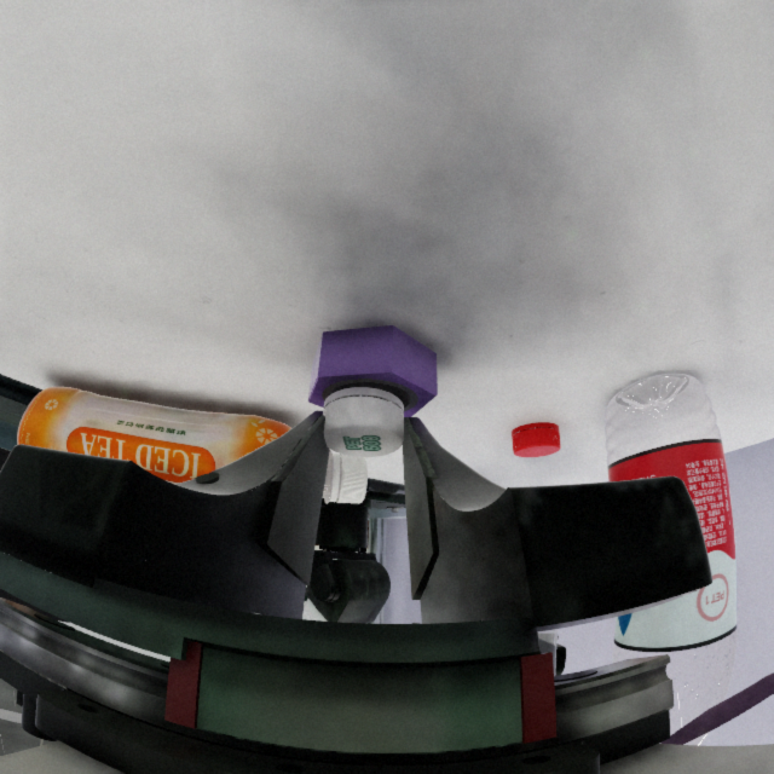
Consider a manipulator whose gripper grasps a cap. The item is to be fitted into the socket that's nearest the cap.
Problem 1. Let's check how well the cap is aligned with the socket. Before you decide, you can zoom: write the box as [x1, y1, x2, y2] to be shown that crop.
[300, 330, 480, 510]
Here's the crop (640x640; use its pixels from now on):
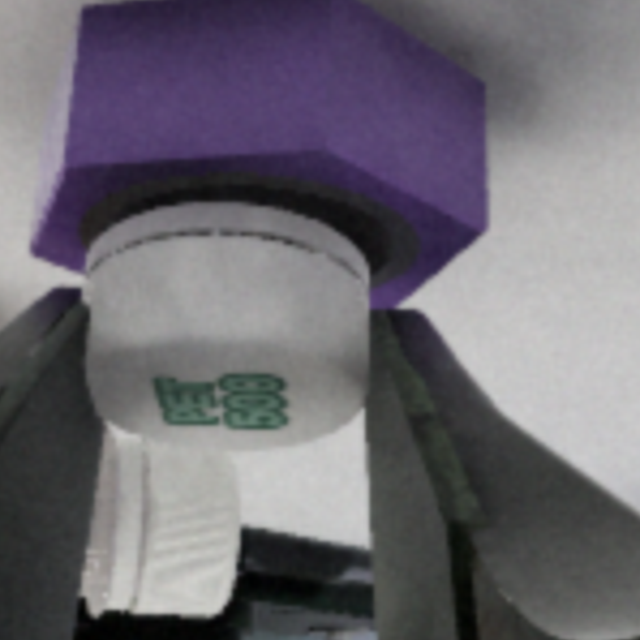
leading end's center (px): [227, 276]
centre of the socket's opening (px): [249, 245]
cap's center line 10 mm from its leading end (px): [223, 361]
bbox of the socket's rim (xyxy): [104, 185, 393, 295]
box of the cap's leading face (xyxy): [85, 201, 368, 337]
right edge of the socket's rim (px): [393, 253]
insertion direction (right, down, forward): [0.03, -0.91, 0.41]
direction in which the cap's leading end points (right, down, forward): [0.01, -0.85, 0.52]
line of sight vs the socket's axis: 68.0°
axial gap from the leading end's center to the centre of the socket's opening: 0.4 cm
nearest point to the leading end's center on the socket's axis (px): [247, 277]
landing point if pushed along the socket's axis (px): [229, 243]
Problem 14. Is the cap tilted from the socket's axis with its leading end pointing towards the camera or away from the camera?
away
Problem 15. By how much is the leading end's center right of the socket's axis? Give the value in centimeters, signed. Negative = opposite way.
-0.2
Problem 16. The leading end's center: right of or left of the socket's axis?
left
